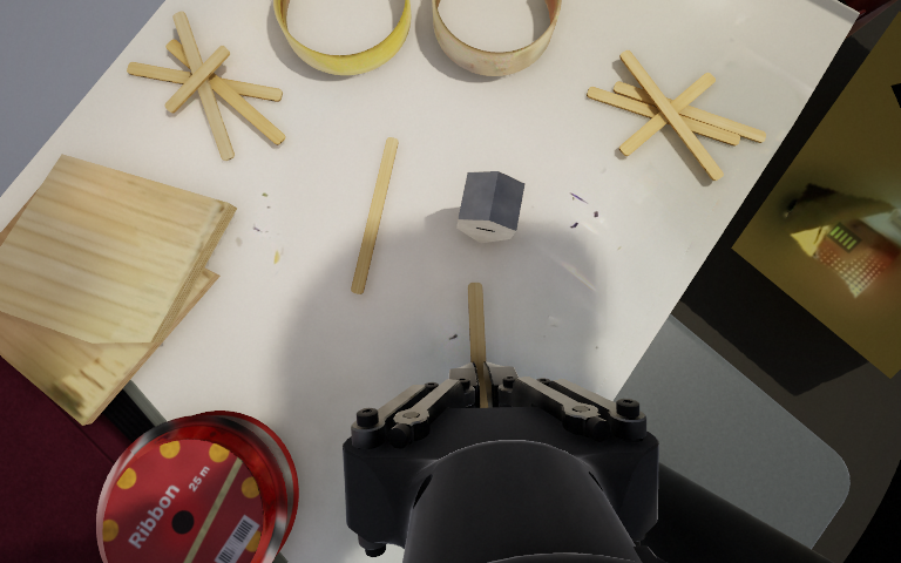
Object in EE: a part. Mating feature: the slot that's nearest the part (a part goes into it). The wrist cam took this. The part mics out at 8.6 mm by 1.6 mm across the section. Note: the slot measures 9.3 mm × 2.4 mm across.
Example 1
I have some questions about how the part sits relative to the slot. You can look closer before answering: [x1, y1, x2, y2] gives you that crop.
[370, 200, 540, 370]
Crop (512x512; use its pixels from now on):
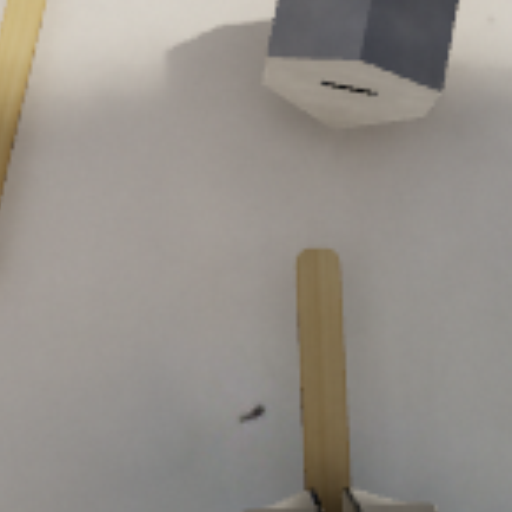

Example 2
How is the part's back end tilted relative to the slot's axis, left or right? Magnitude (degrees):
right, 13°

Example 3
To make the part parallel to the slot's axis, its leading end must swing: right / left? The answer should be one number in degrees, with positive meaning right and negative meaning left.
+13

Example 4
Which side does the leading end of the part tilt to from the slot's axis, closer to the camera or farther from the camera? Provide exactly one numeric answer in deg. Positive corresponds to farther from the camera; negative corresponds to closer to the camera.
+1

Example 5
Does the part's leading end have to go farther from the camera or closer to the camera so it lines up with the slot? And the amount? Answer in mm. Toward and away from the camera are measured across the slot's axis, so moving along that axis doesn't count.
Can't tell exactly from this view: somewhere between 2.0 mm closer and 9.0 mm farther. I'd look again from closer, or from another side.

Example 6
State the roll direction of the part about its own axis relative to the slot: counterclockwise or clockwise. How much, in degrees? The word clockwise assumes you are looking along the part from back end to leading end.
Hard to tell from this view: probably between 36° clockwise and 1° counterclockwise. A closer look or another angle would help.

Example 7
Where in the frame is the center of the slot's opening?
[348, 88]

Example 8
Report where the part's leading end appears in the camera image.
[316, 248]

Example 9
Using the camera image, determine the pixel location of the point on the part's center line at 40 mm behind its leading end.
[326, 458]

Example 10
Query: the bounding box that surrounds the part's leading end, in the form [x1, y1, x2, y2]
[295, 247, 338, 249]

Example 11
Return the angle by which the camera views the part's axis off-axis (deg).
81°

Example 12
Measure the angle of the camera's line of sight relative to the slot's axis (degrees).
74°

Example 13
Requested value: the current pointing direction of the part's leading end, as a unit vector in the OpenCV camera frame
[-0.04, -0.99, 0.17]

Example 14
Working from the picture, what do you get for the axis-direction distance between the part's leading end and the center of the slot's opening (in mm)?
33.2 mm

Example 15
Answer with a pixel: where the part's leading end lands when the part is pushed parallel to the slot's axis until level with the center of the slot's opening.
[348, 84]

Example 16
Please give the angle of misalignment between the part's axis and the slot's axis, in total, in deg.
13°
